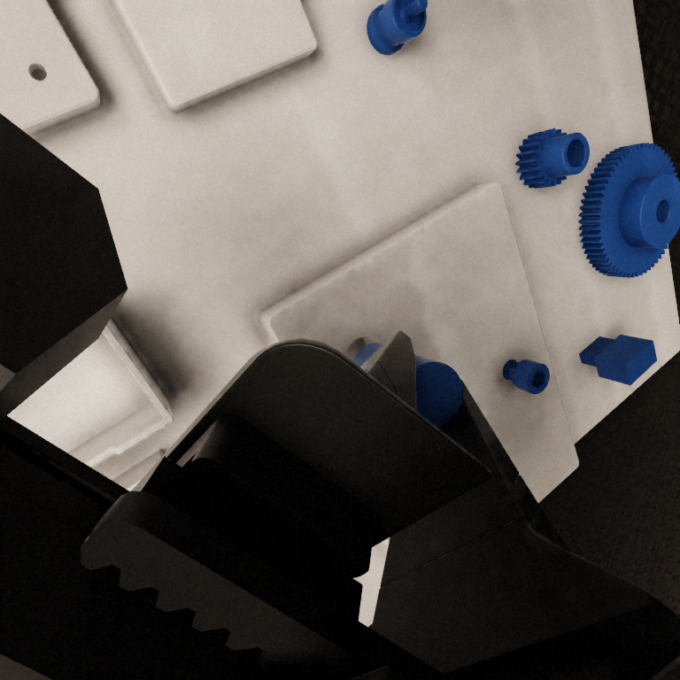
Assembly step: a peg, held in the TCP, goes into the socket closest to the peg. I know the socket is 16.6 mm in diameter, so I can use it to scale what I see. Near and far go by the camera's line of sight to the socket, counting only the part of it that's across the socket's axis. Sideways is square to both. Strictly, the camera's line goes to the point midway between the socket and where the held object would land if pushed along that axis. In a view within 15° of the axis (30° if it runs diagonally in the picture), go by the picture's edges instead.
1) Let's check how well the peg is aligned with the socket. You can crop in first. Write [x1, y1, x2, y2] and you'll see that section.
[260, 270, 500, 510]
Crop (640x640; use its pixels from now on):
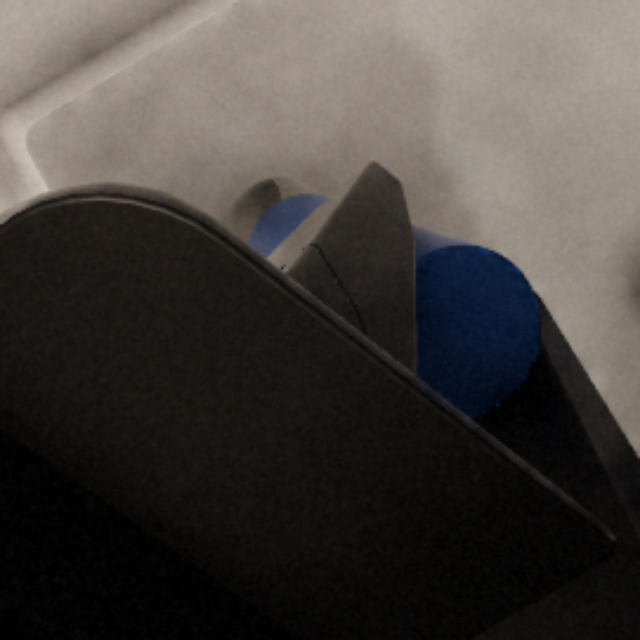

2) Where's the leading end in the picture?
(306, 255)

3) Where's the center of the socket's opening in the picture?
(277, 239)

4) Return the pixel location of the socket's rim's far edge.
(324, 262)

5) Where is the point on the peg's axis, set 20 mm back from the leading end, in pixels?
(356, 280)

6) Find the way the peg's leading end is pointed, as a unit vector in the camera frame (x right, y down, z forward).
[-0.21, -0.09, 0.97]

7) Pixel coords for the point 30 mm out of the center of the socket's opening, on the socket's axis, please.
(406, 301)

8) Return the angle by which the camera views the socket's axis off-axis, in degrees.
32.1

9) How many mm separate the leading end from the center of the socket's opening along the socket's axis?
7 mm

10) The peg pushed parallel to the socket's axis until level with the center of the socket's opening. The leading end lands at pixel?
(278, 241)

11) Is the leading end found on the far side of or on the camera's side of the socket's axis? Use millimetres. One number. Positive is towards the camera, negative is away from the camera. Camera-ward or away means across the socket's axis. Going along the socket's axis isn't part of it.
0

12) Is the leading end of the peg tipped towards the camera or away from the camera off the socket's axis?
Away

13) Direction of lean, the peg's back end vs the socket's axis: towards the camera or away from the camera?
Towards
